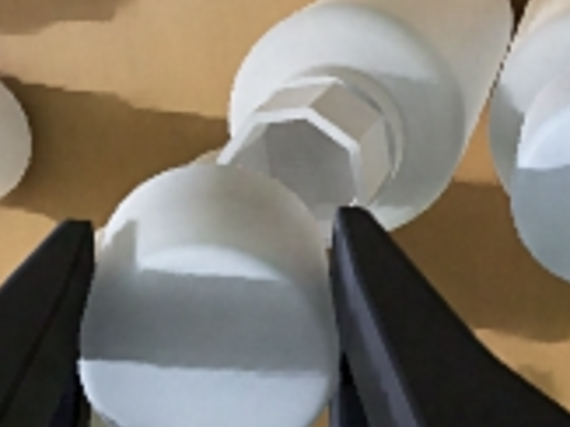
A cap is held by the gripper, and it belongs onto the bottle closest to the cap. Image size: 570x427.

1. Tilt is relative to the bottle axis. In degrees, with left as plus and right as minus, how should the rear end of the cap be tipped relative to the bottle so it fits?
+18°
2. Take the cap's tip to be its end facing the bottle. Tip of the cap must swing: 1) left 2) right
2
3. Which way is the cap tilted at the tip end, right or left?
Left
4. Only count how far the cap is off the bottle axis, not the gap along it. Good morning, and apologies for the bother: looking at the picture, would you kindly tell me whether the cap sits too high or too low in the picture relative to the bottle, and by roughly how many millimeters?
Too low, by 4.5 mm
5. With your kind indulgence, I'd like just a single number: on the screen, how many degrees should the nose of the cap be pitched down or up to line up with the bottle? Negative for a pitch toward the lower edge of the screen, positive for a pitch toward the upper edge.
-3°
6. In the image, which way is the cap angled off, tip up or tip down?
Tip up
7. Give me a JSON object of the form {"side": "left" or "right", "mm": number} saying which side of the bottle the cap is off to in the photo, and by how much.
{"side": "left", "mm": 3.6}
